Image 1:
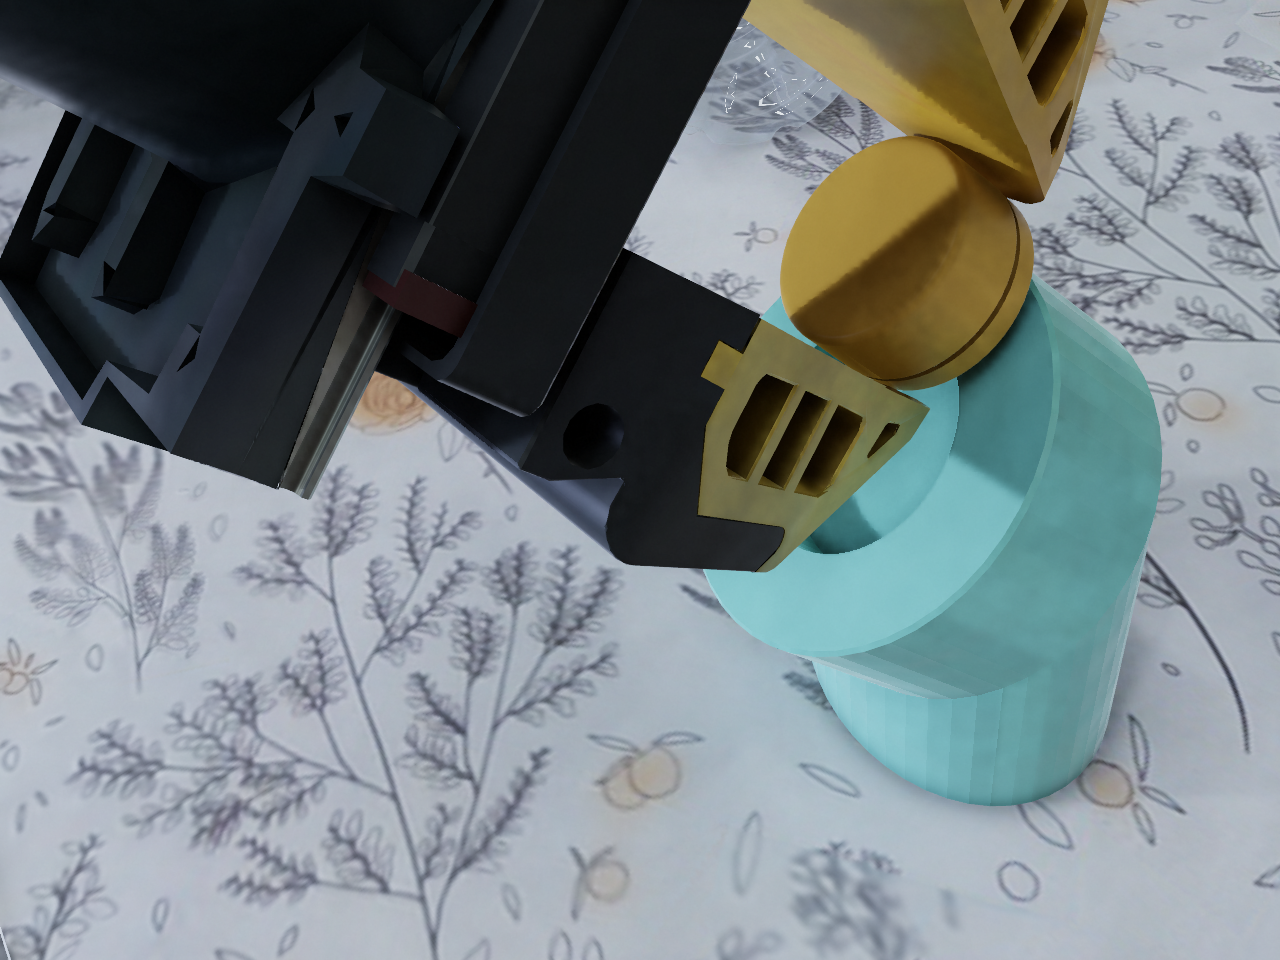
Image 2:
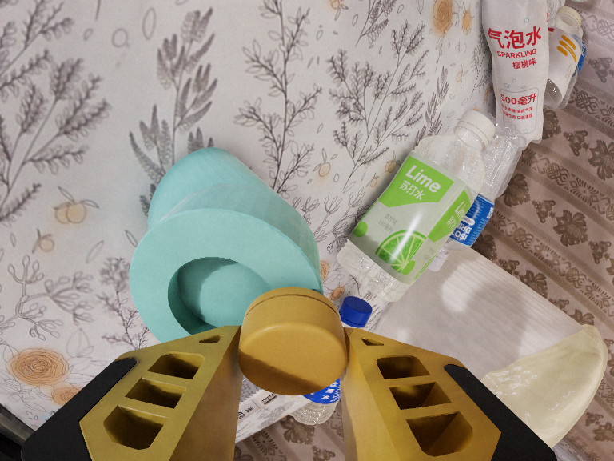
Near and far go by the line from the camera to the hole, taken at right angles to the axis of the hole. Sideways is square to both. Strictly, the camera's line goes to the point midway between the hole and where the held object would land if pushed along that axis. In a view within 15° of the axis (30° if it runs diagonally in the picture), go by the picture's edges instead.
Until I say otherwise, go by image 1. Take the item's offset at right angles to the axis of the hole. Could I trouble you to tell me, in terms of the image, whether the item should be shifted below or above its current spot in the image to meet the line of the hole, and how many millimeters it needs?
Below, 22.6 mm
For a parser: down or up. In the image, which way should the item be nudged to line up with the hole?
down
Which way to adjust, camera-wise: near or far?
Far.
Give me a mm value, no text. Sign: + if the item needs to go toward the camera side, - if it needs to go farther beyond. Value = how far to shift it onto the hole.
-1.8
